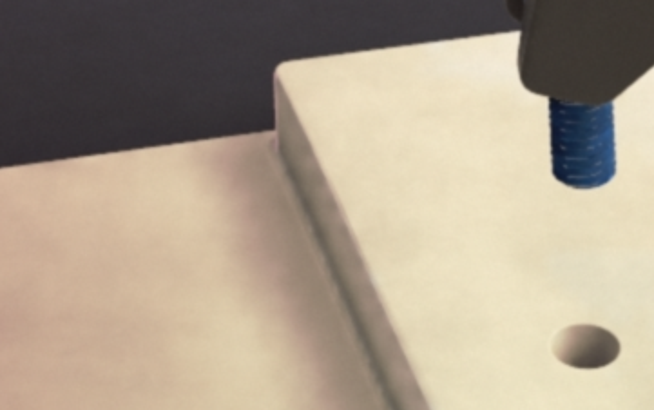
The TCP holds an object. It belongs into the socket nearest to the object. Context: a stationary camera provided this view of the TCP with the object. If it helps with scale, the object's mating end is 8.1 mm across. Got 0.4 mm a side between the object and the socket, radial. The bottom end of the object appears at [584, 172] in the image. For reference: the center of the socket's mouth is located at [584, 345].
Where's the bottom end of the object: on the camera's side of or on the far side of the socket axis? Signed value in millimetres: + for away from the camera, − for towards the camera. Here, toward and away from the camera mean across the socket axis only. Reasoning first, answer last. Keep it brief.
Bottom at [584, 172], socket at [584, 345]
Gap along the axis ≈ 27.6 mm
Pushed straight in, it lands at [571, 345]
Its miss has a component of 1.5 px towards the camera
Scale that way ≈ 4.88 px/mm
Offset = 1.5 / 4.88 = 0.3 mm
Final answer: -0.3

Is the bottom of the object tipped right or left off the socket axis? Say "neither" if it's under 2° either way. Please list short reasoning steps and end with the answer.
Bottom at [584, 172]
10 mm back along its center line: [581, 104]
If it were straight, that would be at [589, 102]
The difference has a component of 7.6 px left
At about 8.39 px/mm, that's 7.6 / 8.39 = 0.9 mm
Its back end leans asin(0.9 / 10) = 5° that way, so its bottom points right
Final answer: Right

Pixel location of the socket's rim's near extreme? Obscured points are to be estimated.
[583, 367]

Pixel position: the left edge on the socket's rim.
[550, 342]

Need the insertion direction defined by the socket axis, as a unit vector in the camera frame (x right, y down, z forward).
[-0.07, 0.75, 0.66]

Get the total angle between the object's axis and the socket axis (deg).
6
